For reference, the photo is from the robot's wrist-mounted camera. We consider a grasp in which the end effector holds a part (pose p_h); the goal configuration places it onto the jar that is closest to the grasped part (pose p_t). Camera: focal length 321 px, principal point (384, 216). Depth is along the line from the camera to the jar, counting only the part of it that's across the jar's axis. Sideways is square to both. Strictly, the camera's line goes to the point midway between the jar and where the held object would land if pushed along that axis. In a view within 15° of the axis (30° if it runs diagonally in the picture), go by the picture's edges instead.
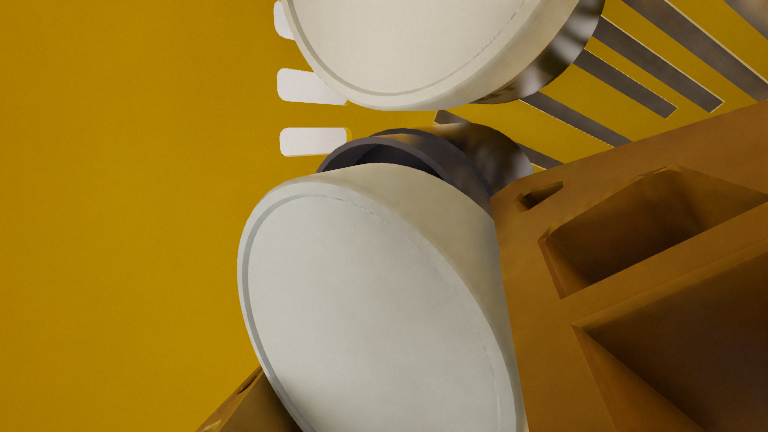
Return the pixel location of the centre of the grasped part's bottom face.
(390, 305)
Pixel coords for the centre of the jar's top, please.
(378, 244)
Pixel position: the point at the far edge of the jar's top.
(327, 285)
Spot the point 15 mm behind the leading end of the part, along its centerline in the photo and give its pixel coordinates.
(336, 351)
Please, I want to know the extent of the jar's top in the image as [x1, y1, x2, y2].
[305, 137, 482, 338]
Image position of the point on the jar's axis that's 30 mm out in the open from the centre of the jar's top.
(269, 306)
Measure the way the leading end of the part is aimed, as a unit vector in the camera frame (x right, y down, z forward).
[0.57, -0.25, 0.78]
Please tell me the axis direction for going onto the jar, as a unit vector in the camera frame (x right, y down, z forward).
[0.57, -0.26, 0.78]
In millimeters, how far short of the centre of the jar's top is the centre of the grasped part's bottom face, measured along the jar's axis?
11.5 mm
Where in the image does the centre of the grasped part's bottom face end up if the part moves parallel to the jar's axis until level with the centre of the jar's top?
(419, 280)
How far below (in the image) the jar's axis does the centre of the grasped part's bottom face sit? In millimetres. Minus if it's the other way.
+11.9
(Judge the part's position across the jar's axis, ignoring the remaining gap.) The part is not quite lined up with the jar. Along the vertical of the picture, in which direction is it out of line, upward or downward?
Downward
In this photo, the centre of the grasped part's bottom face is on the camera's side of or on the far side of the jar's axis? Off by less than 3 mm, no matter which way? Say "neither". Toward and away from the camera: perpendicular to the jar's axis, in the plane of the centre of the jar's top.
camera's side
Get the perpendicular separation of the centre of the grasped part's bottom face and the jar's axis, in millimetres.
12.5 mm
